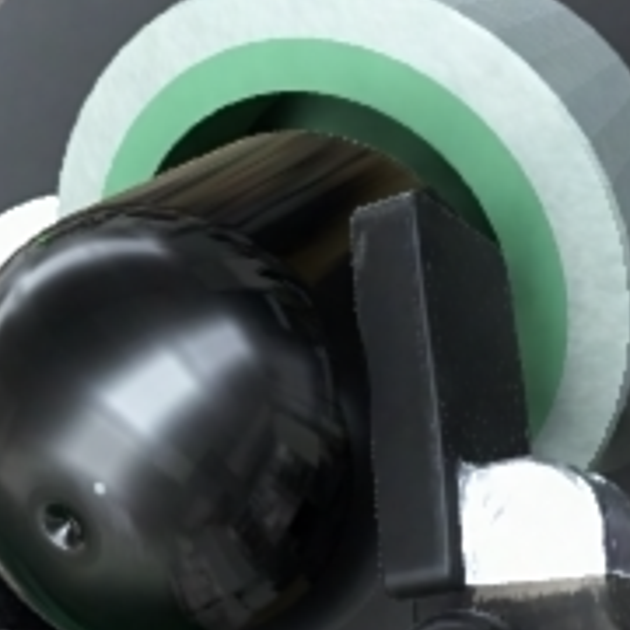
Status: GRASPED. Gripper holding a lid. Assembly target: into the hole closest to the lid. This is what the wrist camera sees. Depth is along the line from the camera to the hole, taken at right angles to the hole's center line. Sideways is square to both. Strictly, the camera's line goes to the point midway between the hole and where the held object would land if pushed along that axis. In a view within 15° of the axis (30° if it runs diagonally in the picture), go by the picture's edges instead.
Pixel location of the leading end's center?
(310, 329)

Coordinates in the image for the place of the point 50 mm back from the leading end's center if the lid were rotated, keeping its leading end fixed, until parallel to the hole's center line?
(74, 506)

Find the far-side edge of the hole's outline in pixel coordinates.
(179, 398)

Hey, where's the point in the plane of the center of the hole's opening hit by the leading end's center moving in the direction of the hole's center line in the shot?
(320, 322)

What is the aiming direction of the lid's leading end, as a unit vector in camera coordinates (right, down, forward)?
[0.49, -0.20, 0.85]

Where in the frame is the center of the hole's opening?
(307, 302)

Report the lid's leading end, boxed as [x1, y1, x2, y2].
[142, 130, 507, 506]
